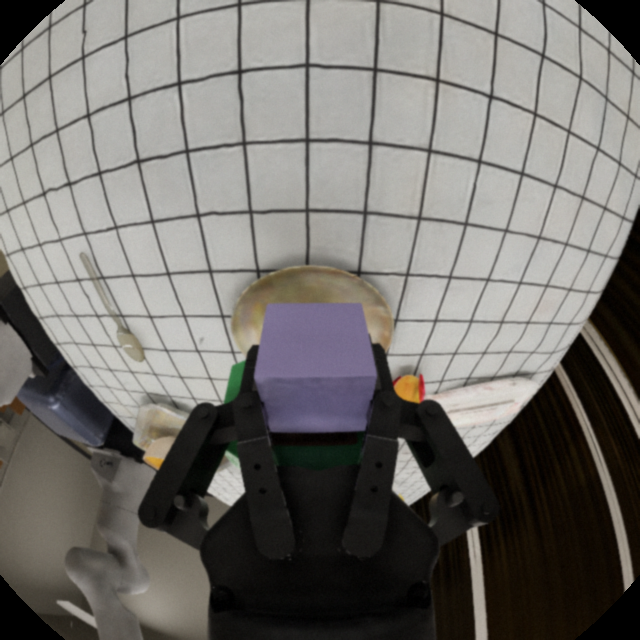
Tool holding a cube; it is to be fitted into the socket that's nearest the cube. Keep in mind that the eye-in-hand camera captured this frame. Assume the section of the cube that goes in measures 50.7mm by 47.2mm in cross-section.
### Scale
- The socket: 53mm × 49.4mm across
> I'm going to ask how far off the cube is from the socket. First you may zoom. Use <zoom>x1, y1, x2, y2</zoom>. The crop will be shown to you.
<zoom>160, 250, 420, 510</zoom>
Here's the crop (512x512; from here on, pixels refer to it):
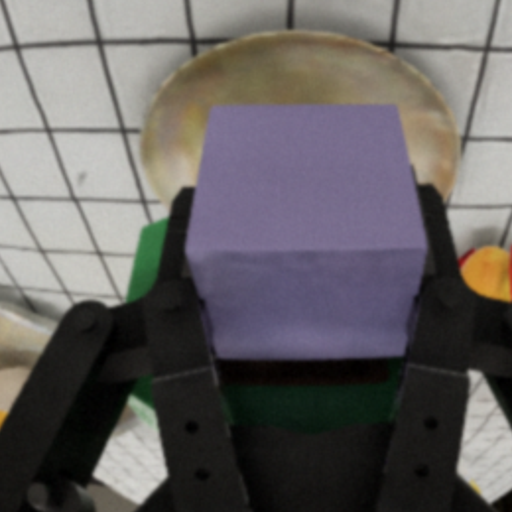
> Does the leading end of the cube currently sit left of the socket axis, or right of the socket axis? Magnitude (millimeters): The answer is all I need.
Right, 8.0 mm
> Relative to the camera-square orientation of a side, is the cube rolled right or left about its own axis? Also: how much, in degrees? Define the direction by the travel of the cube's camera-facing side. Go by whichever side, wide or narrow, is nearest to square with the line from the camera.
Right, 1 degree
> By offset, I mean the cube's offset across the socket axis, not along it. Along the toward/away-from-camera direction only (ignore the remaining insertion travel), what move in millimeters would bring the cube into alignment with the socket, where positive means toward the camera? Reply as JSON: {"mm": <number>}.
{"mm": 1.8}
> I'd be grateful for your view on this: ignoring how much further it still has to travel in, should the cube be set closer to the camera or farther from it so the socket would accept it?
closer
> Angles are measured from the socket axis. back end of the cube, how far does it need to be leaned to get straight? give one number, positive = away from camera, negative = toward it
-2°
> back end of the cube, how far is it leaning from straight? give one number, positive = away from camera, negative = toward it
+2°
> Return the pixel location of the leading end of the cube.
[309, 289]
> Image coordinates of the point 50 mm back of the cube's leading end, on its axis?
[309, 165]
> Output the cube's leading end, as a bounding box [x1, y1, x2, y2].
[216, 227, 405, 360]
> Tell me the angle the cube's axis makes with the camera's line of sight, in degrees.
34 degrees
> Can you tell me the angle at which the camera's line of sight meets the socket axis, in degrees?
31 degrees
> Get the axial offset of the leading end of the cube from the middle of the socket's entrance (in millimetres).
2.6 mm
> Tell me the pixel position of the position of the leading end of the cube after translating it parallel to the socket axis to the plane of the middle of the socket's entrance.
[309, 294]
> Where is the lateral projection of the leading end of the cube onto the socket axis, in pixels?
[282, 296]
